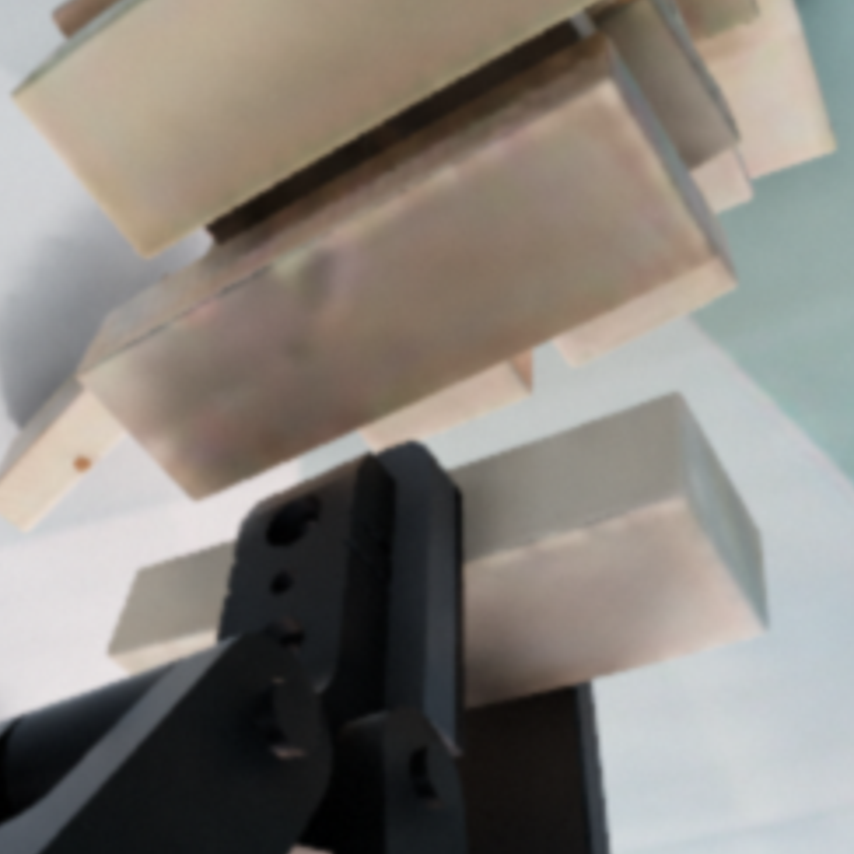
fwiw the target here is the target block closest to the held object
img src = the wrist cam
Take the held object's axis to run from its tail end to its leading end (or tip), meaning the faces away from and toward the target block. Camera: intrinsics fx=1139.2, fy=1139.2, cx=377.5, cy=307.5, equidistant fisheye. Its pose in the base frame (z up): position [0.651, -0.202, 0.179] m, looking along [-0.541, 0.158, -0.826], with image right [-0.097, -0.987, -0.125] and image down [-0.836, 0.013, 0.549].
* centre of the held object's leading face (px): (427, 556)
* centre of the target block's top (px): (371, 323)
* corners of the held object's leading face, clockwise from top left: (135, 566), (679, 385), (762, 532), (248, 670)
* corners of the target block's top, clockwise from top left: (67, 375), (611, 69), (725, 262), (194, 509)
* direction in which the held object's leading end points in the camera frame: [0.16, -0.61, 0.78]
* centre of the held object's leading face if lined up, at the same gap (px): (358, 377)
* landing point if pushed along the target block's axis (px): (435, 499)
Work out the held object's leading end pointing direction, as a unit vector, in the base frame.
[0.07, -0.04, -1.00]
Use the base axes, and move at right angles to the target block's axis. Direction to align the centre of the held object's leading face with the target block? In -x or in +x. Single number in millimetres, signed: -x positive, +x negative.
-26.8
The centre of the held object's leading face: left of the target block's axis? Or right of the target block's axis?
right
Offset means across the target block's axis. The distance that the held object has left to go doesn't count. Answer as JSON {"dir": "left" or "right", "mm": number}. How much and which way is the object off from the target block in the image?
{"dir": "right", "mm": 11.0}
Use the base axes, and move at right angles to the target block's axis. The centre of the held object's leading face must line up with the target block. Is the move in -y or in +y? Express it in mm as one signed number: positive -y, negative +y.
-5.5
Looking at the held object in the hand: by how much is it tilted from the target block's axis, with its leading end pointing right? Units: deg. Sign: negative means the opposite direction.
1
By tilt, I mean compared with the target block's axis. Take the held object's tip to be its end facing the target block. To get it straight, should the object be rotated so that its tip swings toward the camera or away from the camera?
Away from the camera
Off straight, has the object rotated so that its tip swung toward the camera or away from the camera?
Toward the camera
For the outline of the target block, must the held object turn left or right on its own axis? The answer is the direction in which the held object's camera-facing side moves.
left
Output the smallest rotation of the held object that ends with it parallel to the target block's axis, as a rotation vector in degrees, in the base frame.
[2, 4, 0]
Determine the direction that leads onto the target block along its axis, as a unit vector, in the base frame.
[0.00, 0.00, -1.00]
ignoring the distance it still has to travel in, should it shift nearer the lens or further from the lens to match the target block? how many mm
nearer the lens, 25.1 mm
